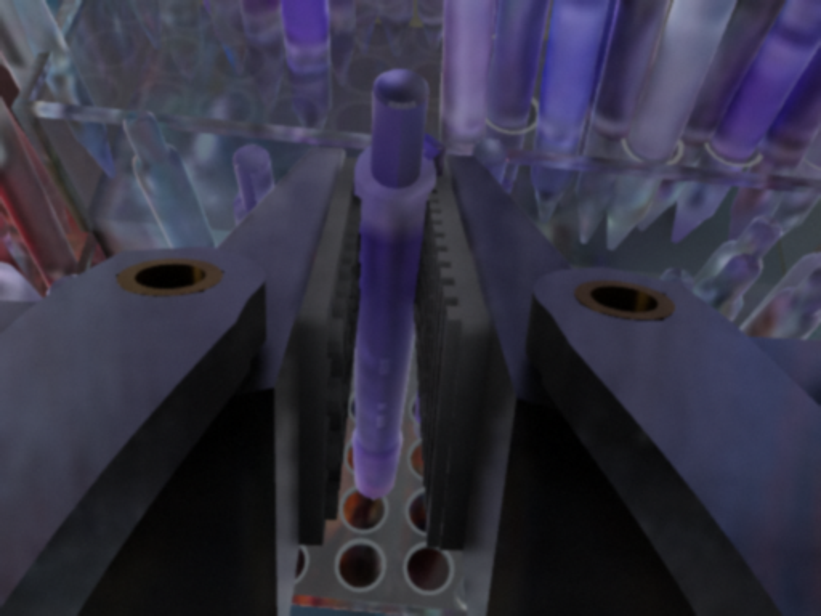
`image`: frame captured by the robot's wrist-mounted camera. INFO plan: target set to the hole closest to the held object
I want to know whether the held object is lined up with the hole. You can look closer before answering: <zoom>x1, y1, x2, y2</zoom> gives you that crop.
<zoom>280, 400, 450, 570</zoom>
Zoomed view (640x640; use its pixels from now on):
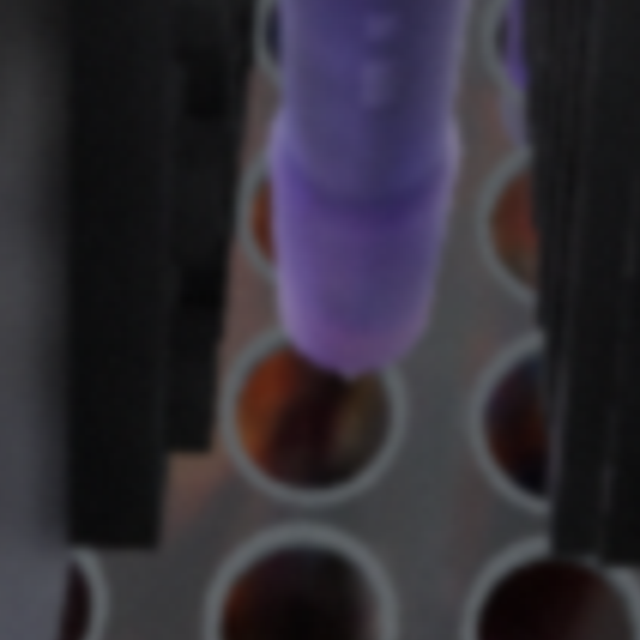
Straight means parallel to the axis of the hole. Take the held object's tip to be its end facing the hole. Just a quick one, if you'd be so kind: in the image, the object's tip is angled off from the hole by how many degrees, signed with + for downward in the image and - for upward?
+2°
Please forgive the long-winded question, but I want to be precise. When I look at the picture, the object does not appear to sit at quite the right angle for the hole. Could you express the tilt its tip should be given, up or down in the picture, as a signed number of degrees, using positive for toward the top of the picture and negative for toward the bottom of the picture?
+2°
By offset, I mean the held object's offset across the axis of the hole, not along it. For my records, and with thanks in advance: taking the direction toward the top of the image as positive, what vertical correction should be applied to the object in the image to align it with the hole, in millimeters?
-2 mm
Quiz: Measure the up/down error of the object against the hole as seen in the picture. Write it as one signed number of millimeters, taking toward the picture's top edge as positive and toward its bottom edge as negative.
+2 mm
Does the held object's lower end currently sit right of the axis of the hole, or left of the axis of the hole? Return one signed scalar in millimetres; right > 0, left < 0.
3
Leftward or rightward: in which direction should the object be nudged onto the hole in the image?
Leftward
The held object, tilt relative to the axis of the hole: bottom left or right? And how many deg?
0 degrees
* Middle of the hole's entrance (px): (313, 409)
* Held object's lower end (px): (349, 368)
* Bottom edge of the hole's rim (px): (311, 490)
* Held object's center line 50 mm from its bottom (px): (367, 110)
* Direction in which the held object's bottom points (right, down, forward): [-0.06, 0.52, 0.85]
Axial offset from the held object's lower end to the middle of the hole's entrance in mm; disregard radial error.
Can't tell exactly when looking along the axis: about 0 to 13 mm. A side view would help.
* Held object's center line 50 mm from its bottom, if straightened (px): (362, 141)
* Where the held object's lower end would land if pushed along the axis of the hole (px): (349, 379)
